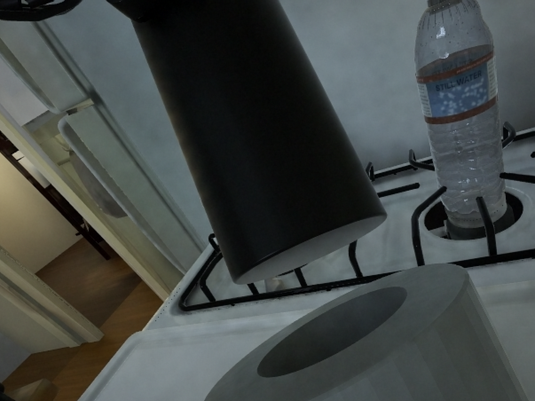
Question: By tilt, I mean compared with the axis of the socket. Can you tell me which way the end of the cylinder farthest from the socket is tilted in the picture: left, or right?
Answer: Right
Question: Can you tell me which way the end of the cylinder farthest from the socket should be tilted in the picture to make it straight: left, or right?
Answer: Left
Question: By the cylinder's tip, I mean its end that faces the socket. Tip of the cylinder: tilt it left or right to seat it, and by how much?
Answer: Right by 3.8°
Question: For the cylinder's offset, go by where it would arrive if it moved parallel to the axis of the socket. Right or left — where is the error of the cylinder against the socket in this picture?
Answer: Right
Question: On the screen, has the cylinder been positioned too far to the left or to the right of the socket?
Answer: It has been positioned too far to the right.
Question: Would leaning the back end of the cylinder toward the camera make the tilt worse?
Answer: No
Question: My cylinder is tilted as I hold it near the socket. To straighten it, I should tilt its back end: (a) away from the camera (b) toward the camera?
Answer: b
